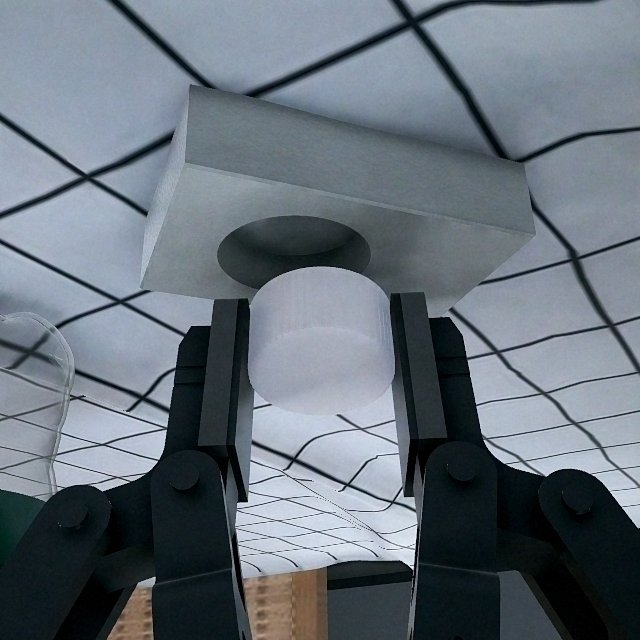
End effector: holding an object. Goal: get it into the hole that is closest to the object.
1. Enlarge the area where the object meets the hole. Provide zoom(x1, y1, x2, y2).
zoom(180, 140, 500, 460)
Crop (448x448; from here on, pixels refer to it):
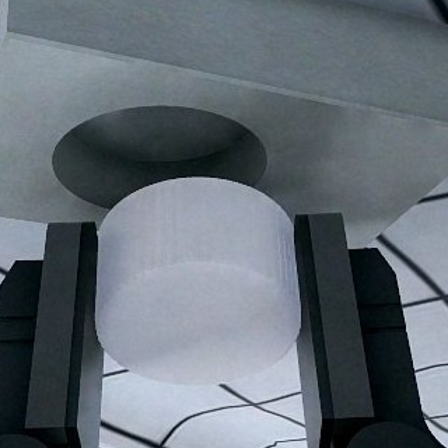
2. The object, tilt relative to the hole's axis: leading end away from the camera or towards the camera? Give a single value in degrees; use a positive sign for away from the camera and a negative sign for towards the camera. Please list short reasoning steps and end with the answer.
If it were straight, the object would be seen about 64° from end-on
It's seen about 49° from end-on
Its rear end leans 64 - 49 = 15° towards the camera, so its leading end points away from the camera
Final answer: 15
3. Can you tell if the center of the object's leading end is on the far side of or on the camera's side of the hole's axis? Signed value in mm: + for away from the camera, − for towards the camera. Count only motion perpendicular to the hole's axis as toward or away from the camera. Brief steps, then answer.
Leading end at (196, 245), hole at (159, 165)
Gap along the axis ≈ 7.3 mm
Pushed straight in, it lands at (195, 205)
Its miss has a component of 40.1 px away from the camera
Scale that way ≈ 3.15 px/mm
Offset = 40.1 / 3.15 = 12.7 mm
Final answer: 12.7
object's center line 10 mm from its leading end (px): (197, 295)
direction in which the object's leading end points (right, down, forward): [-0.02, -0.76, 0.65]
